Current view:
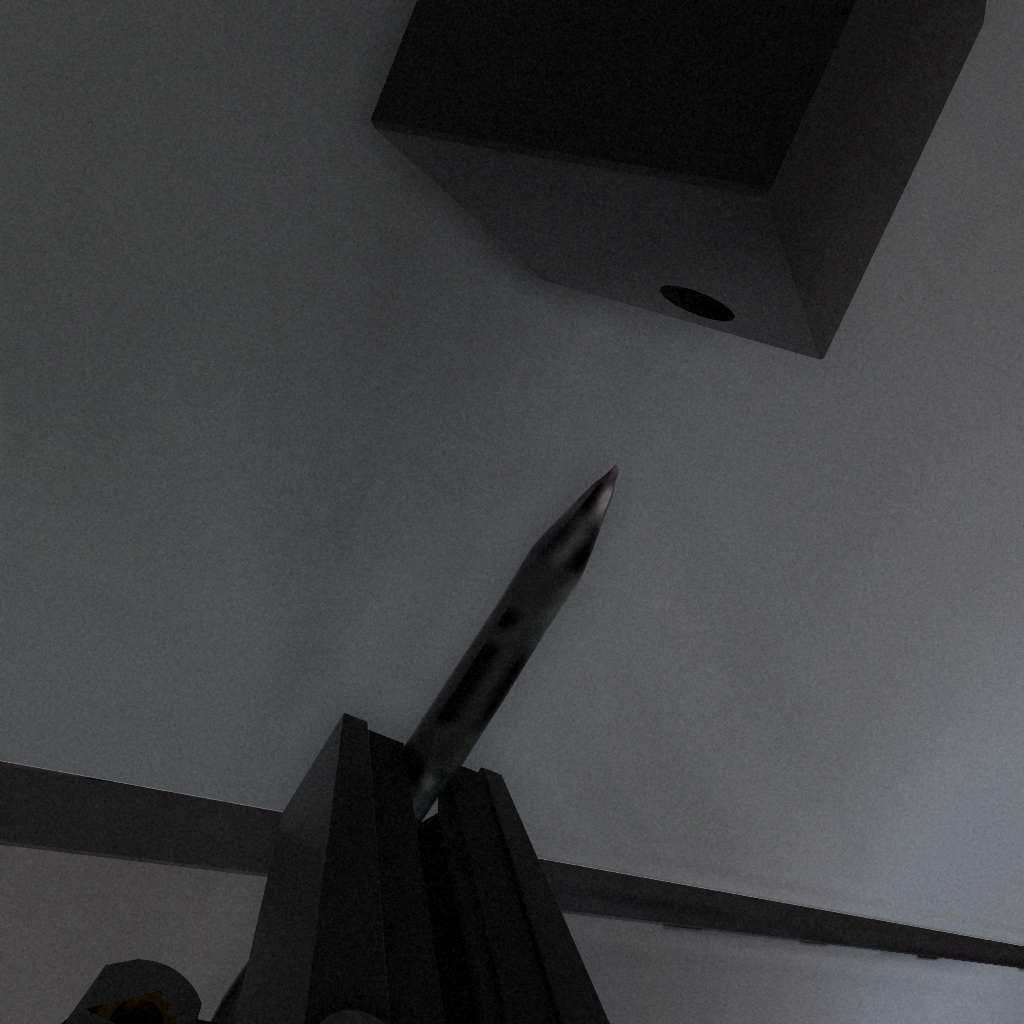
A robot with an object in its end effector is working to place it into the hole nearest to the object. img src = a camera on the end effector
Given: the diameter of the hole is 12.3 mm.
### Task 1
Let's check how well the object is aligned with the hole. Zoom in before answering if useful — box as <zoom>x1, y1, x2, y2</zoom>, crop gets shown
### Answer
<zoom>400, 180, 930, 710</zoom>
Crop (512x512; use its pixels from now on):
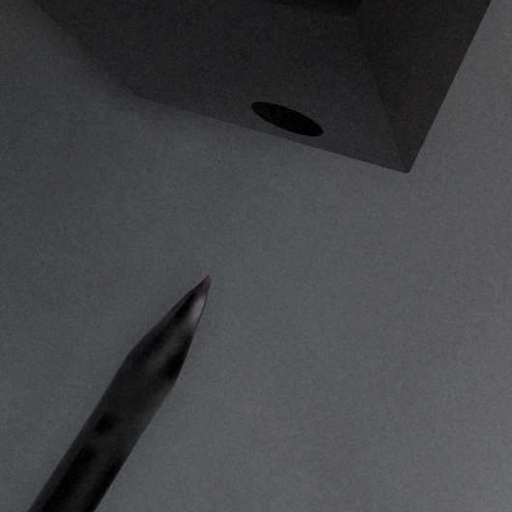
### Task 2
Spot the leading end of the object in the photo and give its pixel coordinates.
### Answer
[210, 276]
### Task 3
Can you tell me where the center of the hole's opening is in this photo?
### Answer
[286, 119]
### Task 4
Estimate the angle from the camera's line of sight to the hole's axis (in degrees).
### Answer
75°
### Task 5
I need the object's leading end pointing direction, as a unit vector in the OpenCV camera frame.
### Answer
[0.53, -0.84, -0.12]
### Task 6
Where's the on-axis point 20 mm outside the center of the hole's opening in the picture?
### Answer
[234, 233]
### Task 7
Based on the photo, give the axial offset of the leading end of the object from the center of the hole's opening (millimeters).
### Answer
28.0 mm
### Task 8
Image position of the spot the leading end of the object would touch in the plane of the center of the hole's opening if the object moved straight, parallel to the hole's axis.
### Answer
[280, 122]
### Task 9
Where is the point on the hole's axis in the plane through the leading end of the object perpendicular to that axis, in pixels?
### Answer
[214, 277]
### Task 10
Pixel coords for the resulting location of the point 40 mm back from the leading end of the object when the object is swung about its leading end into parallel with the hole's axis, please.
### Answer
[117, 483]
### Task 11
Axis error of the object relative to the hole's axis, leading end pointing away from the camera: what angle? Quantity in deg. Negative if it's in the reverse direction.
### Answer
0
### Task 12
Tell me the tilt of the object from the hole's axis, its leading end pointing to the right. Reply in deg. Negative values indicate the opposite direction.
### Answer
9
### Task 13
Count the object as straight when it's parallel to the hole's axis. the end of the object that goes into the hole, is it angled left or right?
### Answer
right
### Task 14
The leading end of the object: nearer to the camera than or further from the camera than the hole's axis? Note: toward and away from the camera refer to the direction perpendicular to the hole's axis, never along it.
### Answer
Further
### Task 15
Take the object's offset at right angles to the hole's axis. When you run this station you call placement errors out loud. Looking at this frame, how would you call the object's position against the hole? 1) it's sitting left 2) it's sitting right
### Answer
1
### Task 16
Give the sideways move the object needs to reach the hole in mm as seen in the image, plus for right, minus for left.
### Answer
+0.7 mm
